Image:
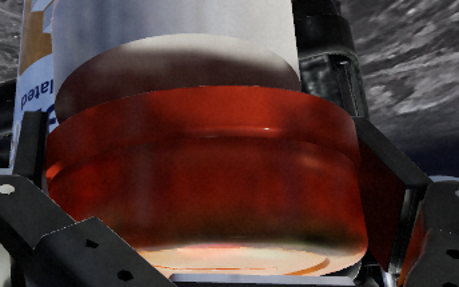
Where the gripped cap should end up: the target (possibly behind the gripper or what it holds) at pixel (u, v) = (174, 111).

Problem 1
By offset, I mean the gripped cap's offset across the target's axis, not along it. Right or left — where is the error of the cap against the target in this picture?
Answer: Right

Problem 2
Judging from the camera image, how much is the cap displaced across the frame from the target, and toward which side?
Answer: 4 mm toward the right

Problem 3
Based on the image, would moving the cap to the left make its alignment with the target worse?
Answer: No

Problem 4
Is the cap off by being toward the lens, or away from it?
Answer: Away from the lens, 4 mm.

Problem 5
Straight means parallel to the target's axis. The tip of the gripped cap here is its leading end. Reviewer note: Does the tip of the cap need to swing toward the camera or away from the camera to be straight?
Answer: The tip needs to swing 9° away from the camera.
